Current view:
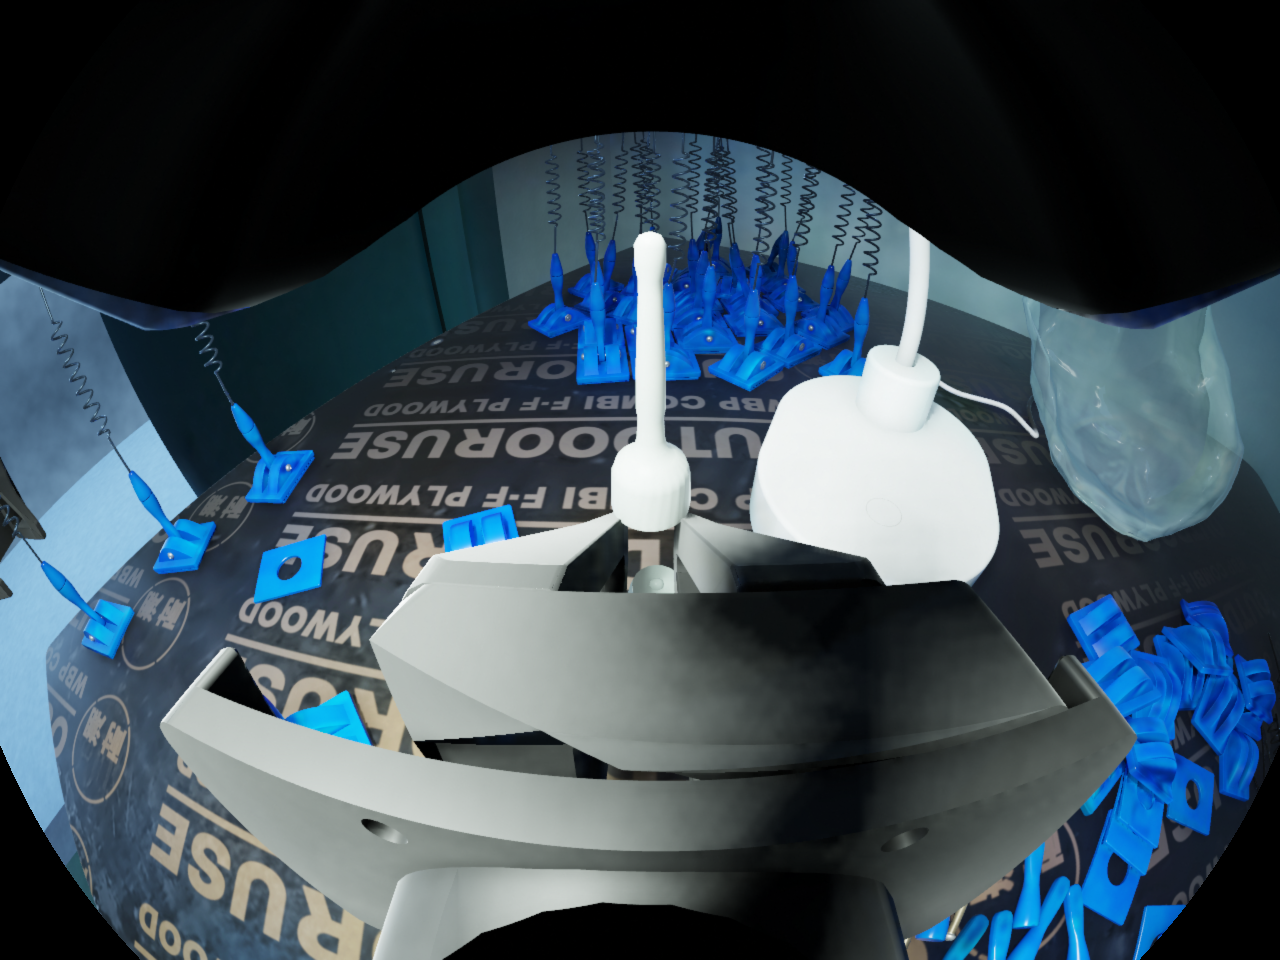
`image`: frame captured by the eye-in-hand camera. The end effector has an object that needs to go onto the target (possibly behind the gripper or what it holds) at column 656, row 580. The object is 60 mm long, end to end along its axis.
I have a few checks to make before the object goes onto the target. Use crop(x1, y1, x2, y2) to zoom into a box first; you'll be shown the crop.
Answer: crop(480, 380, 750, 650)
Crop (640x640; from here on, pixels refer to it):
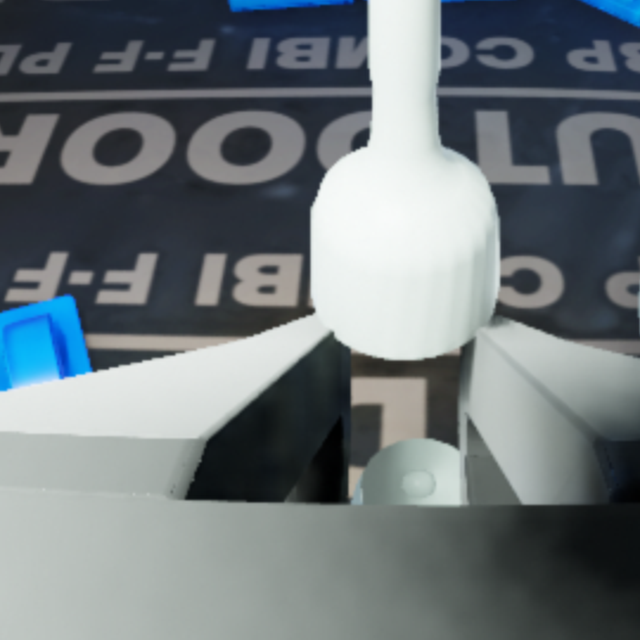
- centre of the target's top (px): (419, 476)
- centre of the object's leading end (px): (404, 291)
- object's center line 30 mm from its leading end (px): (404, 26)
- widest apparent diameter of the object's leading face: 187 px
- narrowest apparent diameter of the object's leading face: 133 px
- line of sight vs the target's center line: 35.4°
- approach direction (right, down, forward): [0.02, 0.74, 0.67]
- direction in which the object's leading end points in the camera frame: [0.01, 0.74, 0.68]
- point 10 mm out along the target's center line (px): (420, 422)
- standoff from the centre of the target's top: 28.0 mm
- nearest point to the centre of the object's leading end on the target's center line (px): (422, 306)
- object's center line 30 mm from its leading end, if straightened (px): (403, 26)
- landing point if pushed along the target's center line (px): (404, 462)

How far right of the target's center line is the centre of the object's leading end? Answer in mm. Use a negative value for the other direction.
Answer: -1.7

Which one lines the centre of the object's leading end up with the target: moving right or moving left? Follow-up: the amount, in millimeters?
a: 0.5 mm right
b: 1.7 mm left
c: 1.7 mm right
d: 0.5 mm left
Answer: c

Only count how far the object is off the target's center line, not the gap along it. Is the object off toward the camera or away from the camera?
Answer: away from the camera

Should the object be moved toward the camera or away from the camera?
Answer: toward the camera
